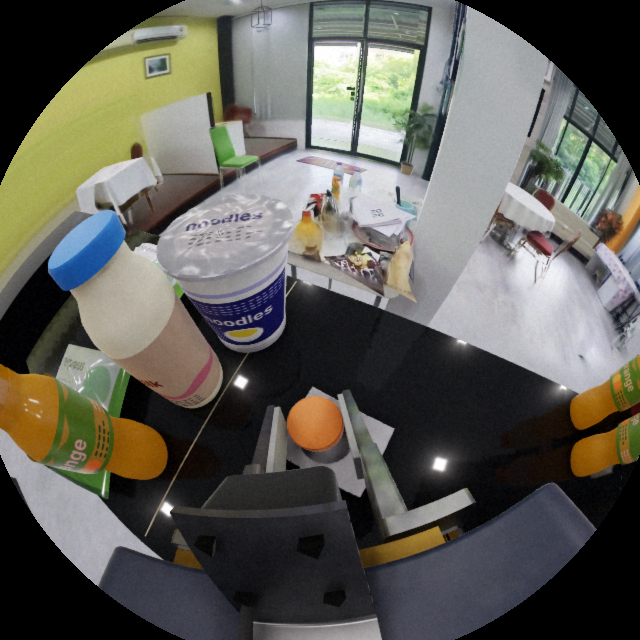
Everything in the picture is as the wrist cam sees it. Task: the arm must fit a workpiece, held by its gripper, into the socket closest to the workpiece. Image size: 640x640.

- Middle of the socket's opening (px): [326, 436]
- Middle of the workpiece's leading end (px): [318, 427]
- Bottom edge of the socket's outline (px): [326, 463]
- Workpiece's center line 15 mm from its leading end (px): [314, 423]
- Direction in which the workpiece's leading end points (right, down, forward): [0.11, 0.57, 0.82]
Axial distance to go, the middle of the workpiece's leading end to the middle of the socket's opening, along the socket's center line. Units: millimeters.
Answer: Hard to tell from nearly end-on: probably 3 to 20 mm. A look from the side would help.
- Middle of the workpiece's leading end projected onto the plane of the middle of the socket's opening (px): [317, 428]
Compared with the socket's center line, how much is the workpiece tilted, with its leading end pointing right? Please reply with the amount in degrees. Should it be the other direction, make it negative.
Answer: 9
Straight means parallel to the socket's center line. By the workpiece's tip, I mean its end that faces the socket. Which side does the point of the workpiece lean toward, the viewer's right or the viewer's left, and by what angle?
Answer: The viewer's right, 9°
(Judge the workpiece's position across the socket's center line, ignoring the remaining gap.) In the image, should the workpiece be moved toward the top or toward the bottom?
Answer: Bottom
